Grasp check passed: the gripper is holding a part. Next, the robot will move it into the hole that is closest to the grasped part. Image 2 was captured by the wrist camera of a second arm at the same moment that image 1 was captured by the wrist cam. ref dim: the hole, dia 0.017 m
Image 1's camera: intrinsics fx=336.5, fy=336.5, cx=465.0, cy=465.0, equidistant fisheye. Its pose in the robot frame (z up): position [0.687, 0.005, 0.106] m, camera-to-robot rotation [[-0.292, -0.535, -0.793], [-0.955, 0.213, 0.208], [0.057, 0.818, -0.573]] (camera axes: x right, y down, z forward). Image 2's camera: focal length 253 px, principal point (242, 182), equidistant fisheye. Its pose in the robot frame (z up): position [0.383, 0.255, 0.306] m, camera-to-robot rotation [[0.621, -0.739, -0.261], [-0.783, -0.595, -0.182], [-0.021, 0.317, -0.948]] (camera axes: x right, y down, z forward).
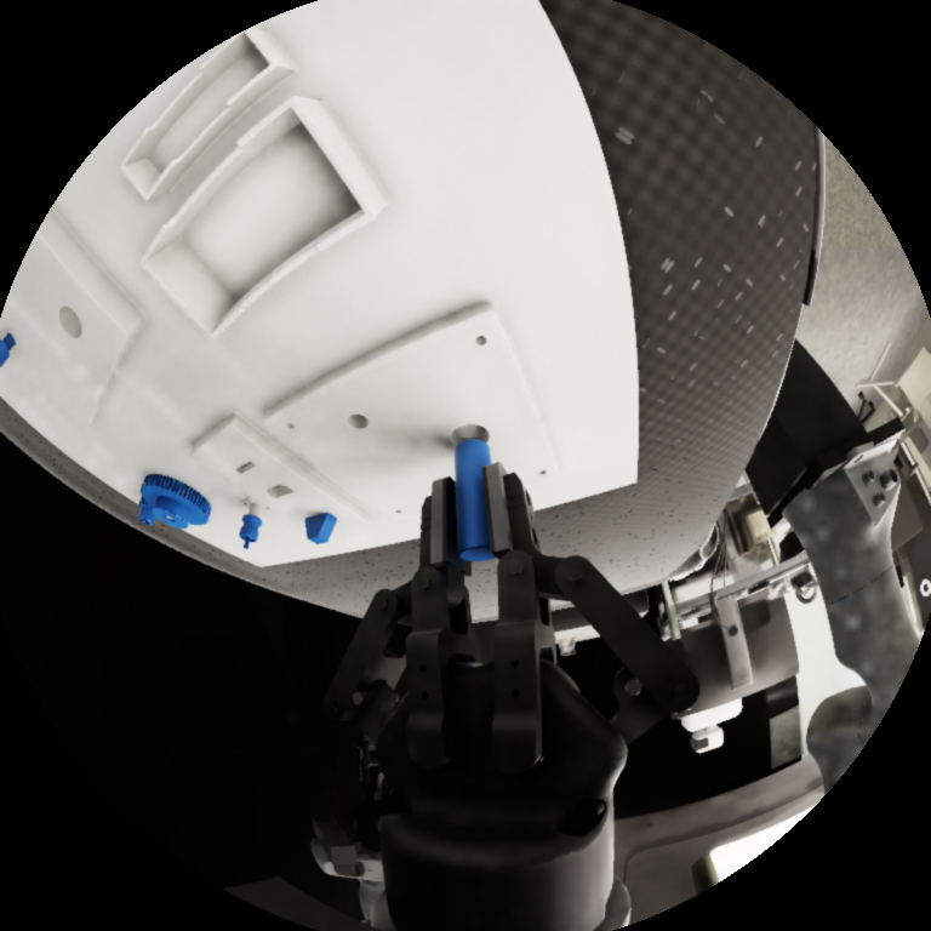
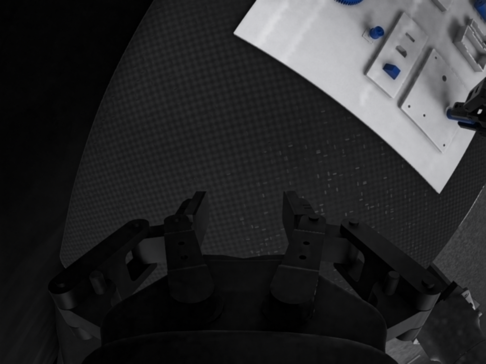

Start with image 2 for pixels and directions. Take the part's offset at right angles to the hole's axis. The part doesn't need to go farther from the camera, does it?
Yes, it does.
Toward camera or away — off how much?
2.9 mm toward the camera.
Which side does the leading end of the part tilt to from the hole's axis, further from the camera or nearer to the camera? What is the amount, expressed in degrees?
0 deg
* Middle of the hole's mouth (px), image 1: (469, 437)
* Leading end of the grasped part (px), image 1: (471, 450)
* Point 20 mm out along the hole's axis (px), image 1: (473, 475)
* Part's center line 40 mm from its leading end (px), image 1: (478, 532)
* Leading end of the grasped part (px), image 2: (449, 113)
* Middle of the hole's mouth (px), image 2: (449, 111)
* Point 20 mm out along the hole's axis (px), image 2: (458, 113)
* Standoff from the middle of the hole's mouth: 4.0 mm
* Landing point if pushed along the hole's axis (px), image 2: (448, 113)
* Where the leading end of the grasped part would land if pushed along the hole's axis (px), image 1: (471, 443)
